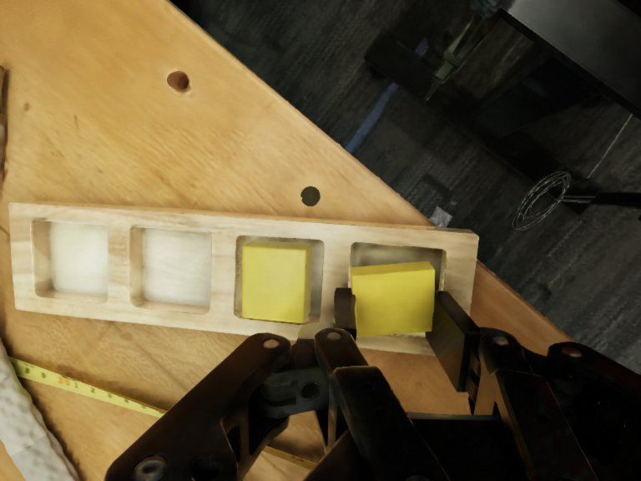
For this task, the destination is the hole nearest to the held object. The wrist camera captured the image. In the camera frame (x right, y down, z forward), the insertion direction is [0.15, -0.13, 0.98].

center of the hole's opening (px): [394, 290]
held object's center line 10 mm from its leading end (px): [393, 303]
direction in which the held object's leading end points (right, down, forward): [0.00, -0.27, 0.96]
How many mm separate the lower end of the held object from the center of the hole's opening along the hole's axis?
Hard to tell when looking along the axis: probably 0 to 6 mm. A side view would settle it.
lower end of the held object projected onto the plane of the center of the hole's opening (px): [389, 291]
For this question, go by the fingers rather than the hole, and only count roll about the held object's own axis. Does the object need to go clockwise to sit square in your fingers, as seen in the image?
Yes
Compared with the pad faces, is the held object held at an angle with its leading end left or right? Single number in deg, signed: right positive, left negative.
0
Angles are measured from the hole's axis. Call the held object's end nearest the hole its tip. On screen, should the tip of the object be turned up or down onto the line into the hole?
down
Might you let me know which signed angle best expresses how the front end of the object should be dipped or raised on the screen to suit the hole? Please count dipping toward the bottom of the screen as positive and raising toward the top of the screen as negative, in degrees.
+8°
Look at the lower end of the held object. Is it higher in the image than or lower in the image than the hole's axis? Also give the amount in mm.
lower, 1 mm
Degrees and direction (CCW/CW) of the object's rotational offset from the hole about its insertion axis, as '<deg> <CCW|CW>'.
8 CCW
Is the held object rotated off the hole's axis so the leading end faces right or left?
left
